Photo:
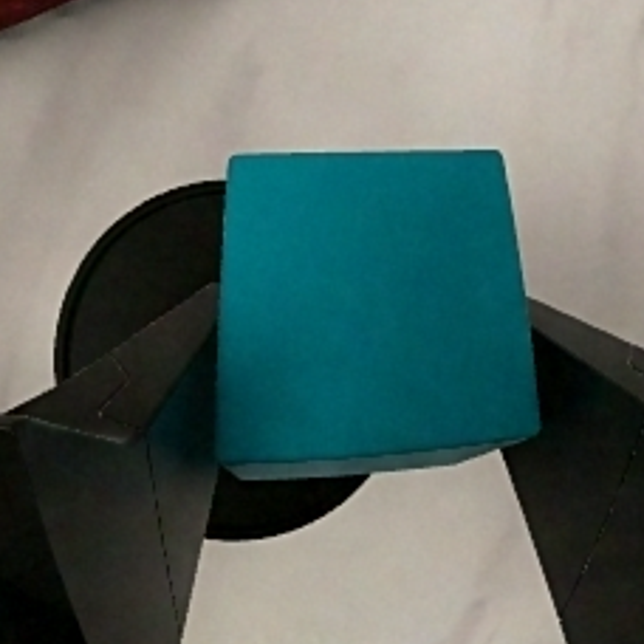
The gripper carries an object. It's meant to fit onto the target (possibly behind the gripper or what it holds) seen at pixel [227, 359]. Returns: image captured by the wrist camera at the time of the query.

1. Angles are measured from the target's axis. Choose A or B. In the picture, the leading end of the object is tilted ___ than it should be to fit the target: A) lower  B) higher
A
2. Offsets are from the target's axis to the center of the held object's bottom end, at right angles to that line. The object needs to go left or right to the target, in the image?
Left
